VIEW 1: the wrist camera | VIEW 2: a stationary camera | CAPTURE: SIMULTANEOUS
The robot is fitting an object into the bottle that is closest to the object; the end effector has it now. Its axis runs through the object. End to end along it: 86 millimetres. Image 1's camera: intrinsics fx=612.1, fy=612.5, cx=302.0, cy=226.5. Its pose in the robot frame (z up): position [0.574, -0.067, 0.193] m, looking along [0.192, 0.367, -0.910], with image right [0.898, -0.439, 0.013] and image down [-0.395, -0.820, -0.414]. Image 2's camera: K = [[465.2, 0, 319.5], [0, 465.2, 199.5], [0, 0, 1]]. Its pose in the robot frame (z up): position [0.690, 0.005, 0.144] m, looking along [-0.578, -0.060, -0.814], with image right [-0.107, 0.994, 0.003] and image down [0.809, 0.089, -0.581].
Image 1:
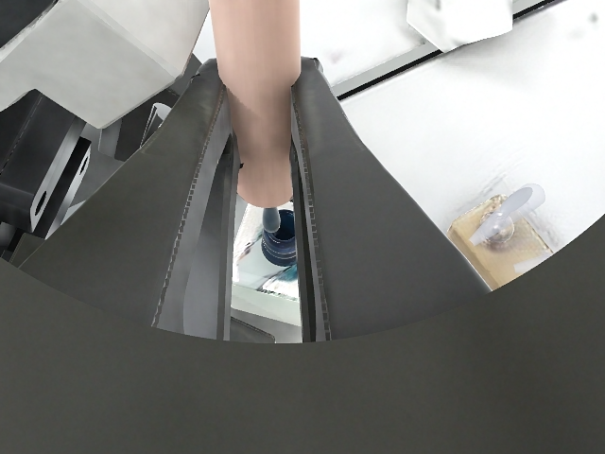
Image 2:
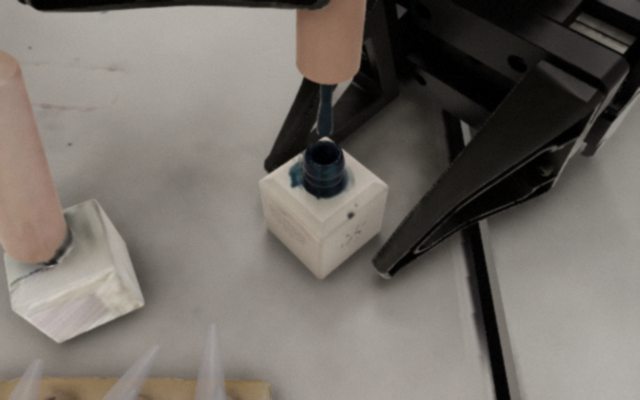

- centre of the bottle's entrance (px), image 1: (284, 226)
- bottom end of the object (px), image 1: (271, 227)
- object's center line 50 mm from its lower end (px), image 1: (262, 111)
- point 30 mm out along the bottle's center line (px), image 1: (282, 171)
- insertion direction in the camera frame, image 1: [-0.01, 0.41, 0.91]
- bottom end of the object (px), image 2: (324, 133)
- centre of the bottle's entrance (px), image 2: (324, 153)
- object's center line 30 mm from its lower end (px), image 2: (328, 45)
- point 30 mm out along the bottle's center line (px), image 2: (325, 69)
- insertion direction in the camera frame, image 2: [0.00, 0.58, 0.81]
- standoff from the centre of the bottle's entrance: 4.1 mm
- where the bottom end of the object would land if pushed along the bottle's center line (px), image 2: (324, 143)
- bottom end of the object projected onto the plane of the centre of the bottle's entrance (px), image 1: (272, 233)

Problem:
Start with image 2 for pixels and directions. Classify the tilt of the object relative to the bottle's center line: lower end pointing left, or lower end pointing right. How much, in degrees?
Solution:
left, 1°

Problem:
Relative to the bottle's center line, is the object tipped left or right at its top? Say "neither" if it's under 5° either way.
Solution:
neither

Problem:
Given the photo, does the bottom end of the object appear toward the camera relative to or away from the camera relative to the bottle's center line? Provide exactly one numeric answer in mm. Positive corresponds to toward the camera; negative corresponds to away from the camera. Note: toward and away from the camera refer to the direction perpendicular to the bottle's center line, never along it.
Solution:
-3.8
